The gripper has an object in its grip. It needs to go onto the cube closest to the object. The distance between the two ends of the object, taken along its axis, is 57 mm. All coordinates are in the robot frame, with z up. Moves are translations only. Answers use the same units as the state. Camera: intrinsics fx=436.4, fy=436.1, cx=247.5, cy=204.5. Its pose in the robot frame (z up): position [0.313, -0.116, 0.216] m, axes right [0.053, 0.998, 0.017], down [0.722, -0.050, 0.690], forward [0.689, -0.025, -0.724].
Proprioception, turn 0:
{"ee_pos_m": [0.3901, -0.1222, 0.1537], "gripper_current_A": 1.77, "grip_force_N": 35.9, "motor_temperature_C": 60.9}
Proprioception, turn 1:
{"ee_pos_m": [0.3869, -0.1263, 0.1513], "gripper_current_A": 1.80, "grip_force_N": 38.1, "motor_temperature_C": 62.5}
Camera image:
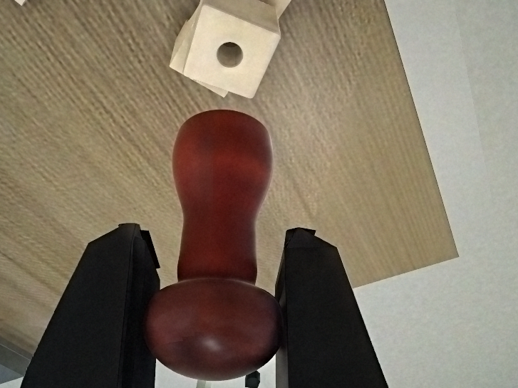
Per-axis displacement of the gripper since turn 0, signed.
[-0.0032, -0.0041, -0.0024]
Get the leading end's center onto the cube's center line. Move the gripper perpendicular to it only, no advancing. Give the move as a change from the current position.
[0.0079, -0.0002, 0.0000]
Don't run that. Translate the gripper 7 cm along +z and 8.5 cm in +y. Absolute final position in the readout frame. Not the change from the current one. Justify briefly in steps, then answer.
Now at [0.3869, -0.1263, 0.1513]
Move by [0.0000, 0.0850, 0.0700]
x: 0.3869 + 0.0000 = 0.3869
y: -0.1263 + 0.0850 = -0.0413
z: 0.1513 + 0.0700 = 0.2213
Final answer: [0.3869, -0.0413, 0.2213]
